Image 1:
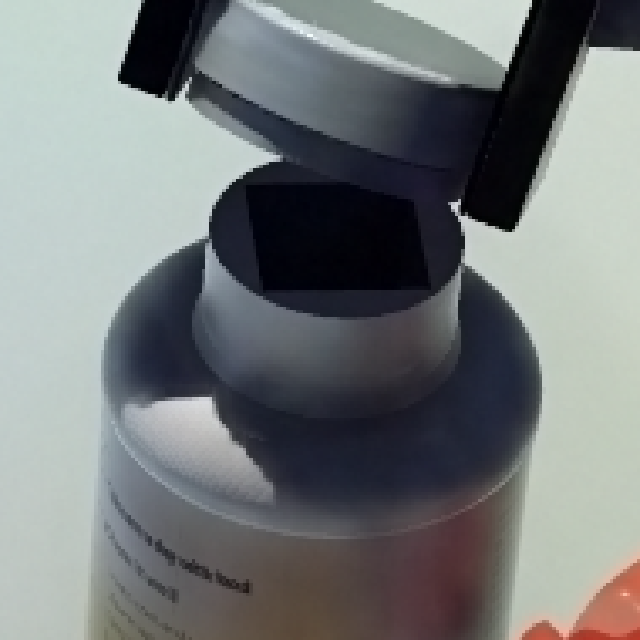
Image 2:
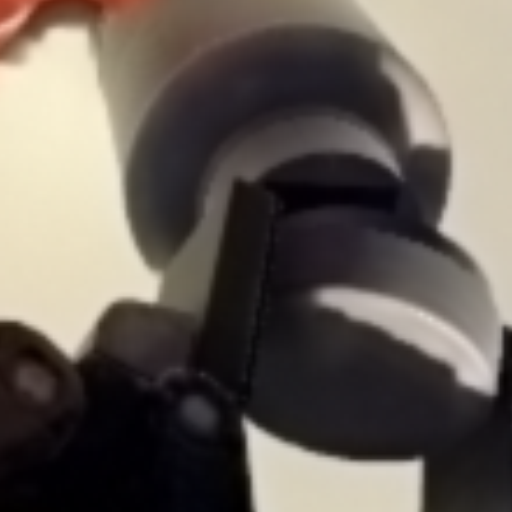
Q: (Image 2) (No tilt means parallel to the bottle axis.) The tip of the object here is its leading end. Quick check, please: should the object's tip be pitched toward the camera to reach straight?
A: No

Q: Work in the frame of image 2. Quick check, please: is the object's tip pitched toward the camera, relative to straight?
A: Yes

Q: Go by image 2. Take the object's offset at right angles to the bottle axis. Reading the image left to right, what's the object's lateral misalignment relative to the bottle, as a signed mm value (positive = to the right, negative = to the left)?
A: +2.6 mm

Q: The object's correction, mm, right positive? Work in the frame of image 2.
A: -2.6 mm

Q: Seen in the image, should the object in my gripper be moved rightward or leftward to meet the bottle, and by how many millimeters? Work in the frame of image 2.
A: Leftward, 2.6 mm

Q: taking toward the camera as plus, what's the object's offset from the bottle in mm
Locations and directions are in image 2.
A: -1.2 mm

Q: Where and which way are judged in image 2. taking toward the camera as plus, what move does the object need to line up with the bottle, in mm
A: +1.2 mm

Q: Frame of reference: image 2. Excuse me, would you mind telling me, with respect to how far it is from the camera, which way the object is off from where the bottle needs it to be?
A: Too far from the camera

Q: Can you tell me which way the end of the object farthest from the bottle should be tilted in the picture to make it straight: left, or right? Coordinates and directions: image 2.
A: Right

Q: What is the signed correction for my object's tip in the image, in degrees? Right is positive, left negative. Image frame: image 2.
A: -30°

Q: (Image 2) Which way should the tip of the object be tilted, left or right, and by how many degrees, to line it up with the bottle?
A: Left, 30 degrees
